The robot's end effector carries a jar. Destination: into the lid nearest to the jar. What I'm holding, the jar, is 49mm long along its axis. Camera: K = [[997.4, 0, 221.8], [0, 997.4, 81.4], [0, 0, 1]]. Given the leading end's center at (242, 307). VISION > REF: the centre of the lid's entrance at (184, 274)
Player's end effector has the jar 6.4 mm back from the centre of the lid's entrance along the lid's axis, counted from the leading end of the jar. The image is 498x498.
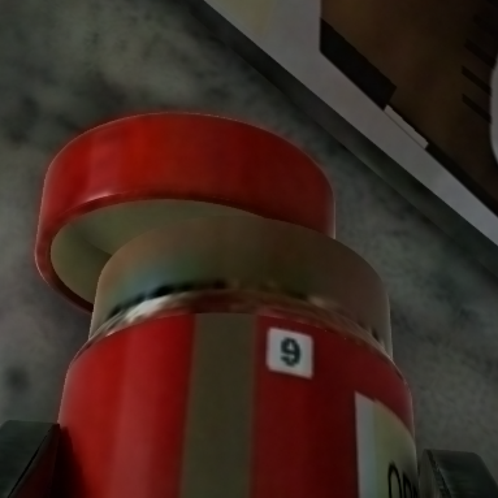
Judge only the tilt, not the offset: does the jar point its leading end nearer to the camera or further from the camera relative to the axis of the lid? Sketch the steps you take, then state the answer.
If it were straight, the jar would be seen about 64° from end-on
It's seen about 57° from end-on
Its back end leans 64 - 57 = 7° nearer to the camera, so its leading end points further from the camera
Answer: further

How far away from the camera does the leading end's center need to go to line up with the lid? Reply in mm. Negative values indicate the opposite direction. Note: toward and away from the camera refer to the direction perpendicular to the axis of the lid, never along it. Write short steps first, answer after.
Leading end at (242, 307), lid at (184, 274)
Gap along the axis ≈ 6.4 mm
Pushed straight in, it lands at (243, 266)
Its miss has a component of 11.8 px nearer to the camera
Scale that way ≈ 3.34 px/mm
Offset = 11.8 / 3.34 = 3.5 mm
Answer: 3.5

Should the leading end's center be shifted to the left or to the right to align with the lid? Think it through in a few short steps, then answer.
Leading end at (242, 307), lid at (184, 274)
Gap along the axis ≈ 6.4 mm
Pushed straight in, it lands at (243, 266)
Its miss has a component of 59.0 px to the right
Scale that way ≈ 6.94 px/mm
Offset = 59.0 / 6.94 = 8.5 mm
Answer: left
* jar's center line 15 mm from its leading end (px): (236, 407)
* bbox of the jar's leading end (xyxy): [97, 215, 388, 382]
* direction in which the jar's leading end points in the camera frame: [0.06, -0.69, 0.72]
